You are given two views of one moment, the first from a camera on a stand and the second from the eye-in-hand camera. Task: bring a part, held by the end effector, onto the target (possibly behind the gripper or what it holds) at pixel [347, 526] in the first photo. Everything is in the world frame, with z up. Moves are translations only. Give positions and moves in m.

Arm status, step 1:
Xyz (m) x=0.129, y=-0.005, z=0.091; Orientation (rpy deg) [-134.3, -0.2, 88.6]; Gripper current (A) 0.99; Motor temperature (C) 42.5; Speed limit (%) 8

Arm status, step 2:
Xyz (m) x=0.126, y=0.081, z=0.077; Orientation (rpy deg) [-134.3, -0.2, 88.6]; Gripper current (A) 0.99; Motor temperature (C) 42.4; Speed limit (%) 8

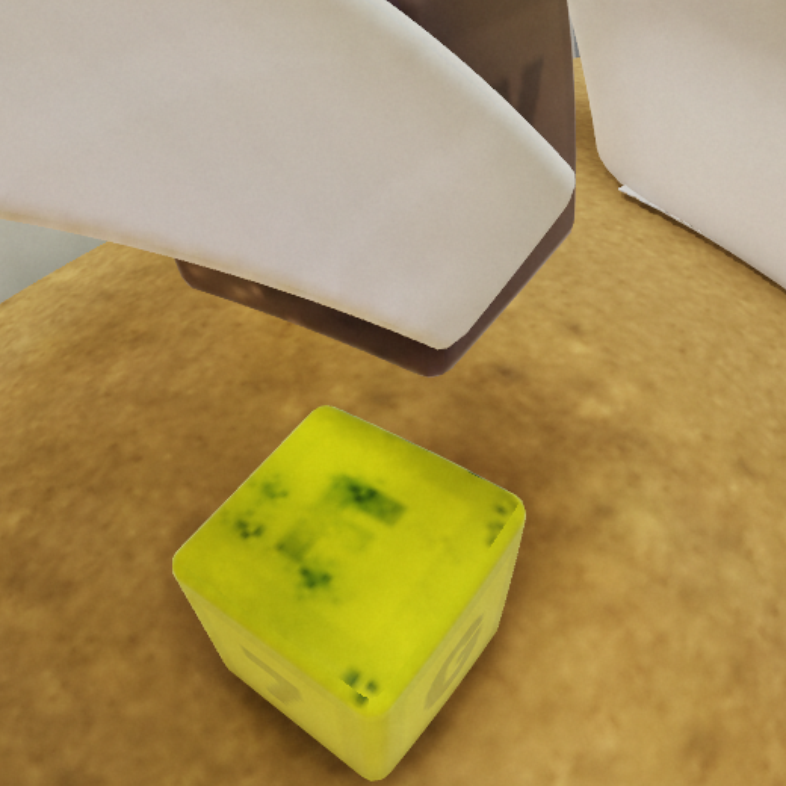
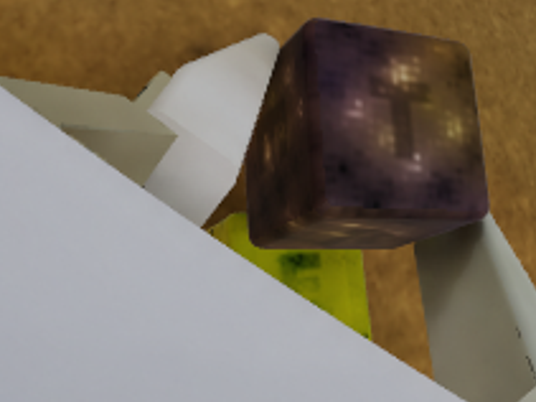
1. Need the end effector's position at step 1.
x=0.129, y=-0.005, z=0.091

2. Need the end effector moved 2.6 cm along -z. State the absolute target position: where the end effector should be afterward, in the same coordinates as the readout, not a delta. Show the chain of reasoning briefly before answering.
Now at x=0.126, y=0.081, z=0.077
Move by x=0.000, y=0.000, z=-0.026
x: 0.126 + 0.000 = 0.126
y: 0.081 + 0.000 = 0.081
z: 0.077 - 0.026 = 0.051
So: x=0.126, y=0.081, z=0.051
